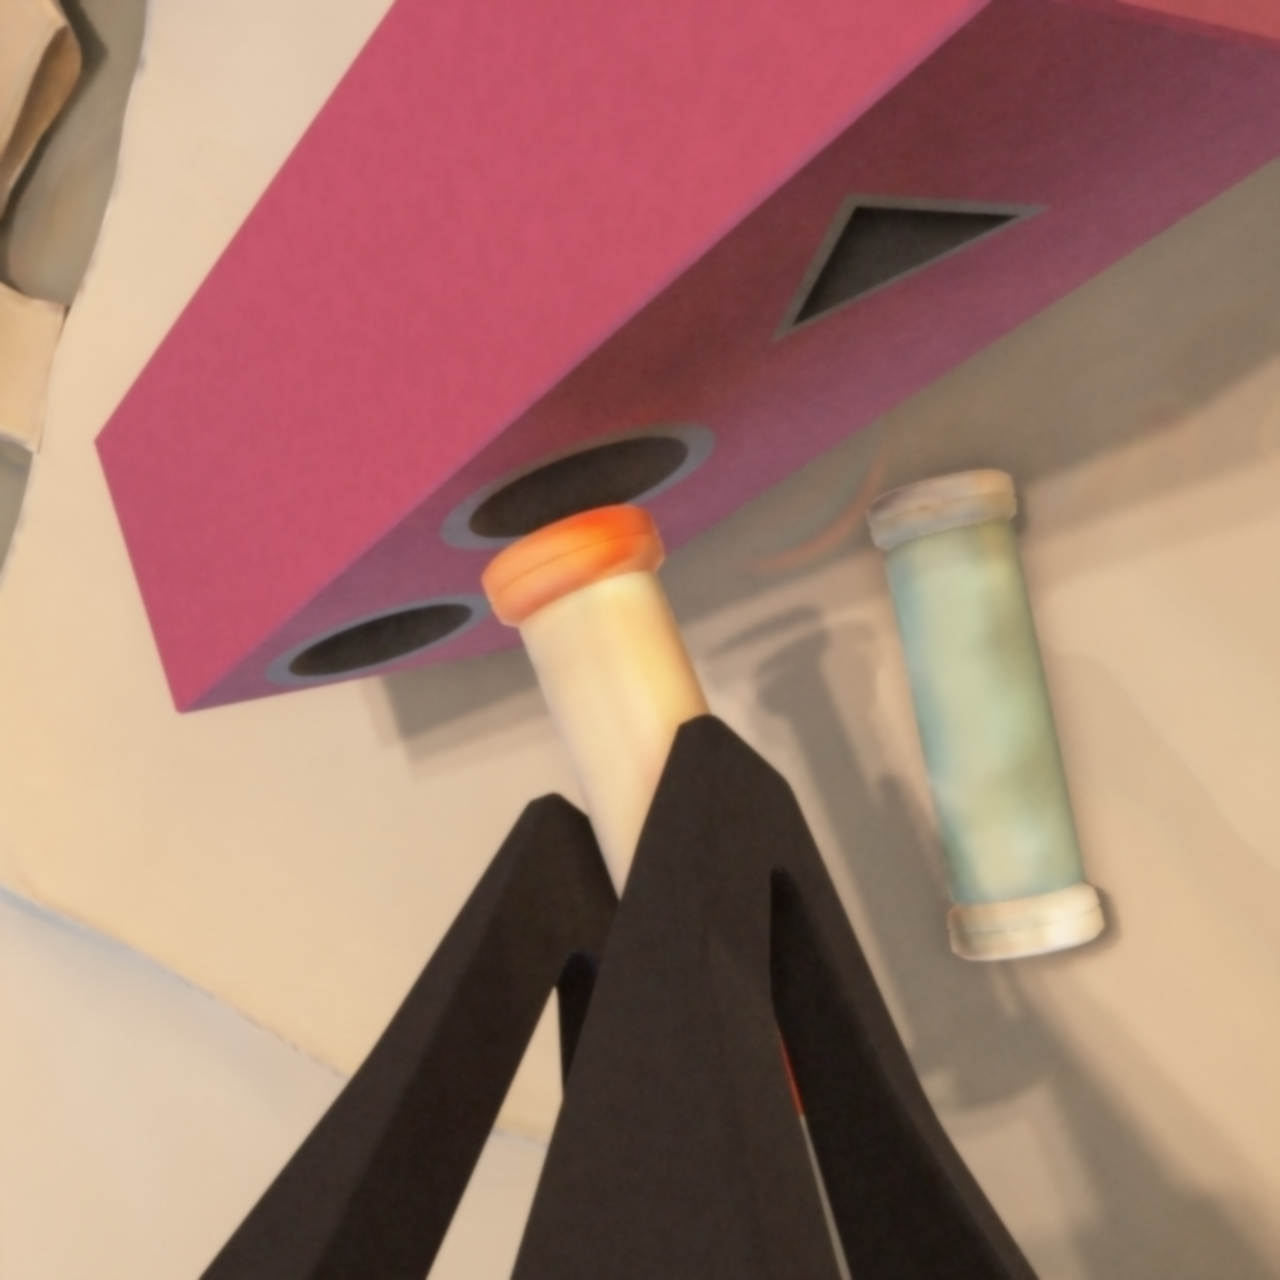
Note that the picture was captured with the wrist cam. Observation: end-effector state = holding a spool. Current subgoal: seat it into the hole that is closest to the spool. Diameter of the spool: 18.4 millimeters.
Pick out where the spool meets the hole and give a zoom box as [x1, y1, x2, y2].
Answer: [230, 190, 790, 750]
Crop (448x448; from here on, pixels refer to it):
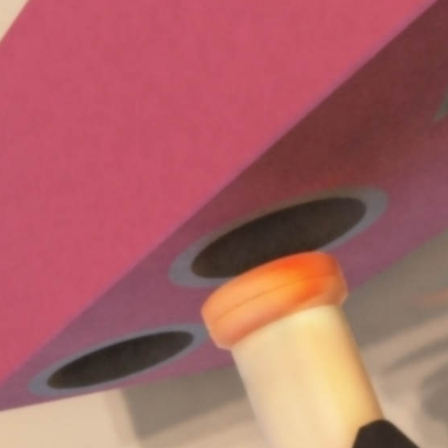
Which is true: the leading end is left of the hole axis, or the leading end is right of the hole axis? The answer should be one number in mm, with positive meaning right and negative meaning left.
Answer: -3.2
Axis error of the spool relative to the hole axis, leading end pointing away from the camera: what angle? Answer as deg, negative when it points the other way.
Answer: -1
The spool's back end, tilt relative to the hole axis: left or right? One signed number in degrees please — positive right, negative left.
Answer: 1
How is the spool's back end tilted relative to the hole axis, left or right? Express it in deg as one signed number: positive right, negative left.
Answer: 1
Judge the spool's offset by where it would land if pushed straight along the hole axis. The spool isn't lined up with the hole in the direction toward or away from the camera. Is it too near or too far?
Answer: Too near
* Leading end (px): [266, 279]
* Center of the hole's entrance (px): [279, 239]
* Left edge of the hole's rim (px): [189, 272]
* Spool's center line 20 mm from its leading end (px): [323, 430]
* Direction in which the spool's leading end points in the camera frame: [-0.35, -0.92, 0.15]
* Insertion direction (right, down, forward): [-0.34, -0.93, 0.17]
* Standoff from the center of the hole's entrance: 5.7 mm
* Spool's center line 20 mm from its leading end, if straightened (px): [320, 430]
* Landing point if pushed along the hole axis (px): [251, 238]
